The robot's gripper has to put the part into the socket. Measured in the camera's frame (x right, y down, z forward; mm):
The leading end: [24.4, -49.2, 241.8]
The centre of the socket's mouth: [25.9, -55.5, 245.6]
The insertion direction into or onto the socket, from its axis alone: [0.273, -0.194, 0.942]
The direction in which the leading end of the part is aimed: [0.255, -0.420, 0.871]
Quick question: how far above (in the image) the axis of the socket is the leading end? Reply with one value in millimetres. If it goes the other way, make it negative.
-5
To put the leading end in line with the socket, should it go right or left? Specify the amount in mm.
0 mm
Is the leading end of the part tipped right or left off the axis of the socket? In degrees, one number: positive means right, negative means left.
-1
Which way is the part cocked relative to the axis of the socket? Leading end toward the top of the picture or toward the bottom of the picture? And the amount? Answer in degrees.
up, 14°
